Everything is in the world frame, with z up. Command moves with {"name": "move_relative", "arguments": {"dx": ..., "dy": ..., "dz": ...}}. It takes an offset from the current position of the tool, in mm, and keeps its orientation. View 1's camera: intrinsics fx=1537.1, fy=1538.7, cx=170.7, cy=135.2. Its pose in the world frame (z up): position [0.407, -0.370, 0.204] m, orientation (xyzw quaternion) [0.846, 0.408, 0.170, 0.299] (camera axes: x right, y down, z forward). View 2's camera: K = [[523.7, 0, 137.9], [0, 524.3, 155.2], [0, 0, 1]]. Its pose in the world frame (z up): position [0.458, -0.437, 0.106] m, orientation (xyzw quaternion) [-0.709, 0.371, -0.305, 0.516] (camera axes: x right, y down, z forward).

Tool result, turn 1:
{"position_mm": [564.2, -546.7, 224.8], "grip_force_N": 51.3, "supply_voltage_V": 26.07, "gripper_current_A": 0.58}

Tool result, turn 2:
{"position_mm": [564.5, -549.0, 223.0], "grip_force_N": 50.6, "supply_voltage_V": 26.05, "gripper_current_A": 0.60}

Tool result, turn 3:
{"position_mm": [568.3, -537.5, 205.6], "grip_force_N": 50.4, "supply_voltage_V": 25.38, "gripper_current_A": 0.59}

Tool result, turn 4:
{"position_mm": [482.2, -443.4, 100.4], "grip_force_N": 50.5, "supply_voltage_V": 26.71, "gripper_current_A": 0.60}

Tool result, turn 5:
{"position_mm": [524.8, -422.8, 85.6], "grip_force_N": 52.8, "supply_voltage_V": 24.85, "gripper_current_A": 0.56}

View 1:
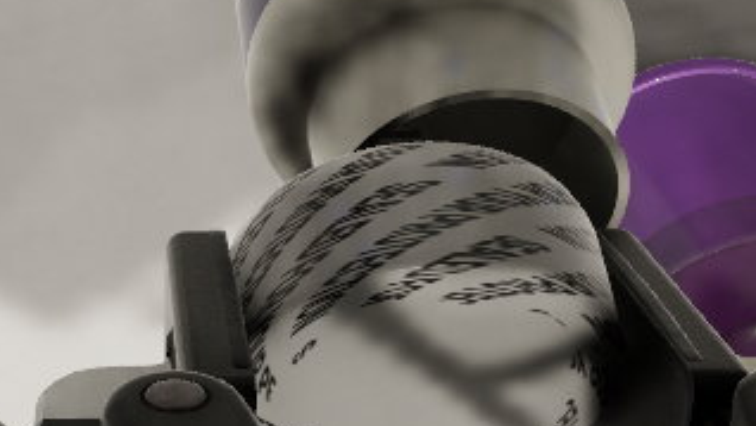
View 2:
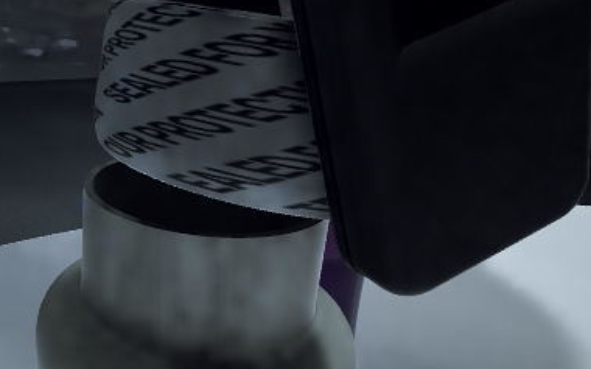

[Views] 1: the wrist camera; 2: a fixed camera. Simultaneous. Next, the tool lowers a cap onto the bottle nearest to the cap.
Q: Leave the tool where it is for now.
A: {"name": "move_relative", "arguments": {"dx": 0.0, "dy": 0.0, "dz": 0.0}}
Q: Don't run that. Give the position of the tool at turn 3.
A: [568.3, -537.5, 205.6]
